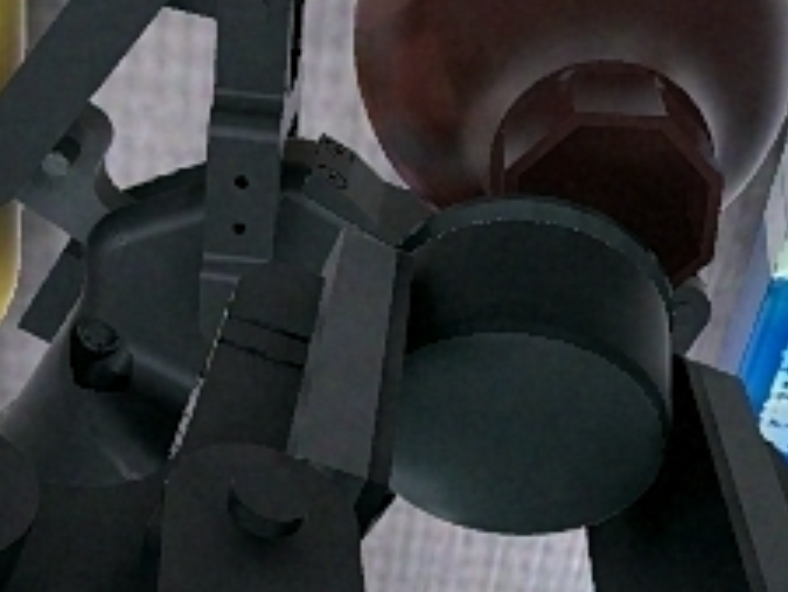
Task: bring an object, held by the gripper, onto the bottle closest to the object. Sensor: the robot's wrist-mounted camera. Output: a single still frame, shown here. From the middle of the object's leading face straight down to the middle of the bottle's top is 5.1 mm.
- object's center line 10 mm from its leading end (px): (518,382)
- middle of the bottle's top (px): (612,215)
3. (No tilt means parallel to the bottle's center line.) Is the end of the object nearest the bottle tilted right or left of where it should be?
right
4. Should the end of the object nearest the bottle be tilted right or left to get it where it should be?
left
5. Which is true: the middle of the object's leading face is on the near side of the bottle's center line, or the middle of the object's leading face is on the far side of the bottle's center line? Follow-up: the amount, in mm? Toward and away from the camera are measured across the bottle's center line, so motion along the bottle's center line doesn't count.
7 mm to the far side
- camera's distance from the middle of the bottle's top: 13.1 cm
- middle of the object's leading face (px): (526,310)
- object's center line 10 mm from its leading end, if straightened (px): (530,364)
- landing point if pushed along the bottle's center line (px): (524,286)
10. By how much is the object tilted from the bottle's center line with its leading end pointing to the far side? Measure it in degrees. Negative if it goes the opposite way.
-12
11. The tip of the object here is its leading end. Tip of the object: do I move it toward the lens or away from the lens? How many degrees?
Away from the lens, 12°
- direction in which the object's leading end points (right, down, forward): [0.04, -0.65, 0.75]
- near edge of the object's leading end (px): (502,194)
